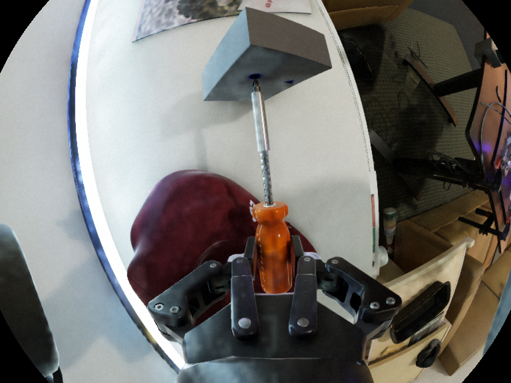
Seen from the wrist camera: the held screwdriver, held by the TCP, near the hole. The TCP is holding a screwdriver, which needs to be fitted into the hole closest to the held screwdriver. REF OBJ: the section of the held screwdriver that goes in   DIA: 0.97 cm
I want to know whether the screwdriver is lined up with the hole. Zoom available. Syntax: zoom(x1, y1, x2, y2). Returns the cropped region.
zoom(210, 40, 310, 140)
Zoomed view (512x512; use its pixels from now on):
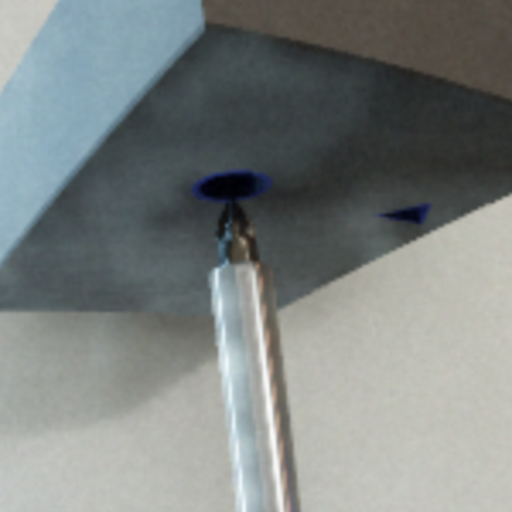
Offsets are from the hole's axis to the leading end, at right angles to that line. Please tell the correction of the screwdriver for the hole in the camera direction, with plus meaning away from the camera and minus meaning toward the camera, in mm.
-2.5 mm
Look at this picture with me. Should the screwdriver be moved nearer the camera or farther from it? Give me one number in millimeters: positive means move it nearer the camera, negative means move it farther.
+2.5 mm
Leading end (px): x=231, y=201
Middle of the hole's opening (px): x=232, y=186
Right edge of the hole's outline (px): x=265, y=183
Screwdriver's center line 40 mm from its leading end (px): x=260, y=438
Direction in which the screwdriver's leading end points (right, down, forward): [-0.11, -0.98, -0.18]
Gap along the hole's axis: 1.5 mm
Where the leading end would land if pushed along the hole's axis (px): x=230, y=192
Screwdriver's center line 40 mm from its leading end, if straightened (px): x=257, y=438
